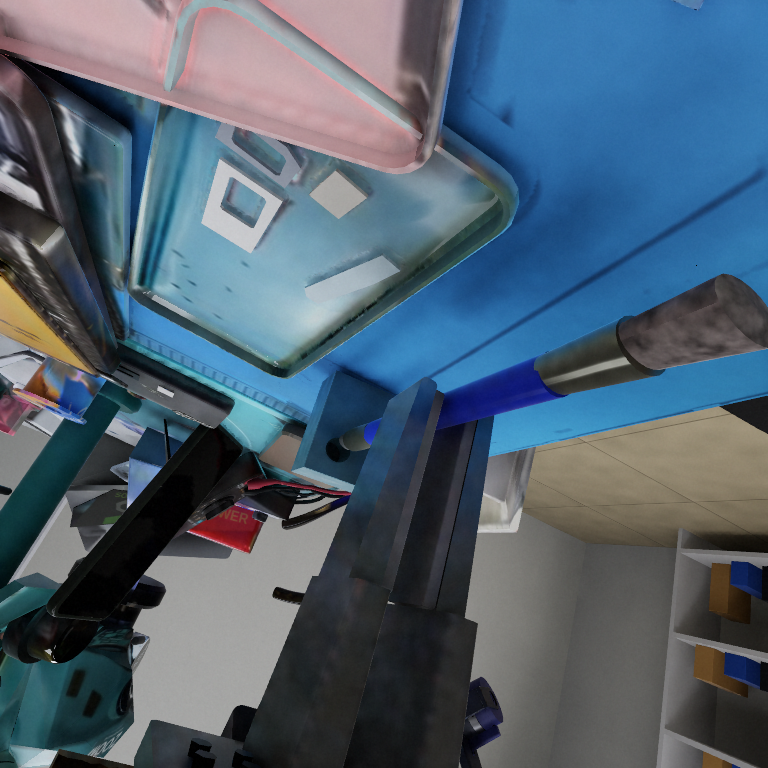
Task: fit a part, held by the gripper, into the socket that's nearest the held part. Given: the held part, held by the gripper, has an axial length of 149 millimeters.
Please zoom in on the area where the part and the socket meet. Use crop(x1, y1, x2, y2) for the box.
crop(310, 380, 410, 480)
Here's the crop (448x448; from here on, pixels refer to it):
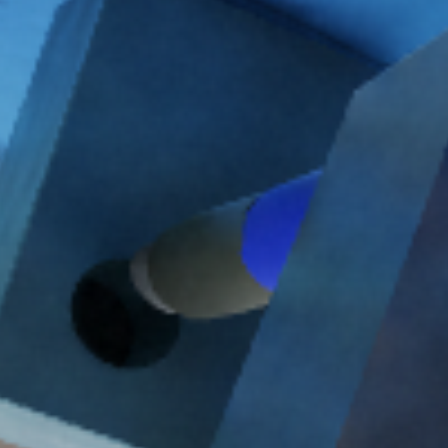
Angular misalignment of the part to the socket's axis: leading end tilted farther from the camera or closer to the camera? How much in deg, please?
Farther, 1 degree
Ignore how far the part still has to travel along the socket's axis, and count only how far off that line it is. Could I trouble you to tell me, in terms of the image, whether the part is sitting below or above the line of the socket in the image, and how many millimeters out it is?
Above, 1.5 mm
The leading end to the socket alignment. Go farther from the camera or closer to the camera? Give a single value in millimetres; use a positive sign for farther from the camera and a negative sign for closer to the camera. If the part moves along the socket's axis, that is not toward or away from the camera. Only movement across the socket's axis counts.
-4.0
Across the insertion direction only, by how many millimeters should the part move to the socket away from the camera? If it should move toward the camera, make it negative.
-4.0 mm
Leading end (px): (171, 278)
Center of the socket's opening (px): (126, 313)
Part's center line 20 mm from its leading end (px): (255, 251)
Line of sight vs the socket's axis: 20 degrees
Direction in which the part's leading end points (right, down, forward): [-0.41, 0.22, 0.88]
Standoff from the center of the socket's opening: 3.2 mm
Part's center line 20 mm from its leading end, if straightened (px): (256, 246)
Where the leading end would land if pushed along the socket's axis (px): (159, 283)
